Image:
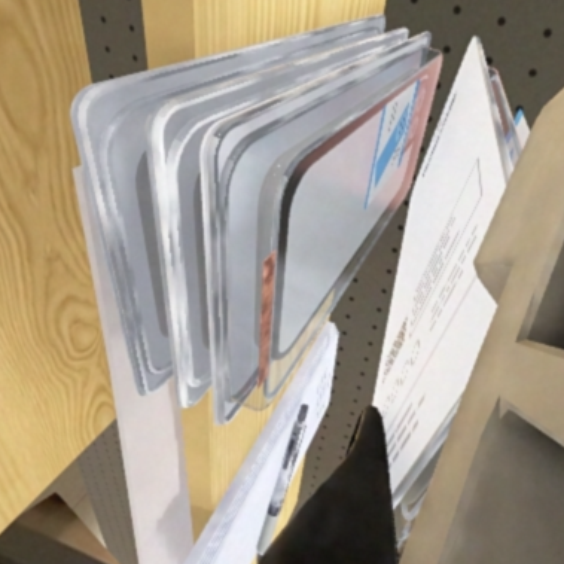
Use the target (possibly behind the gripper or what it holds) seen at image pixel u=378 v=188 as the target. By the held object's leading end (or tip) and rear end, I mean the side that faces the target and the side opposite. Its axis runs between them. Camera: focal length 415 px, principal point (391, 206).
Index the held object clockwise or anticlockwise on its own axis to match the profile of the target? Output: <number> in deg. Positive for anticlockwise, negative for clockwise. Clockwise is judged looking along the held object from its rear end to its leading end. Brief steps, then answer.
Across its leading end, its midline runs from (392, 296) to (484, 81)
Matched to the target, that would run from (392, 297) to (484, 81)
So it's rolled about 1° anticlockwise
=> -1

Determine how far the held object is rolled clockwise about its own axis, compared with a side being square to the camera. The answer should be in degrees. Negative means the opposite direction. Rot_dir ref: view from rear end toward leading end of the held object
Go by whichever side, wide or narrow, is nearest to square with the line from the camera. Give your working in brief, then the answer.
Across its leading end, its midline runs from (392, 296) to (484, 81)
Square to the camera, that would run from (389, 331) to (473, 81)
So it's rolled about 31° anticlockwise
=> -31

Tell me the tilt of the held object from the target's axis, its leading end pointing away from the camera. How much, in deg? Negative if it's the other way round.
-12

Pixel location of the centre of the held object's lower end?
(430, 207)

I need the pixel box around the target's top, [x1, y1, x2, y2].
[256, 50, 446, 432]

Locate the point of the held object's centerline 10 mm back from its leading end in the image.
(454, 215)

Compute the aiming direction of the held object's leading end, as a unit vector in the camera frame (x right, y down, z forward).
[-0.95, -0.32, -0.05]

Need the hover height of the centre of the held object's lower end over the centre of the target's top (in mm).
25.3 mm

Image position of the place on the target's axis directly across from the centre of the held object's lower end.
(432, 206)

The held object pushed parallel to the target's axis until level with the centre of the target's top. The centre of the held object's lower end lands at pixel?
(372, 187)

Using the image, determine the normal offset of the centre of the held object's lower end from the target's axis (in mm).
9.7 mm
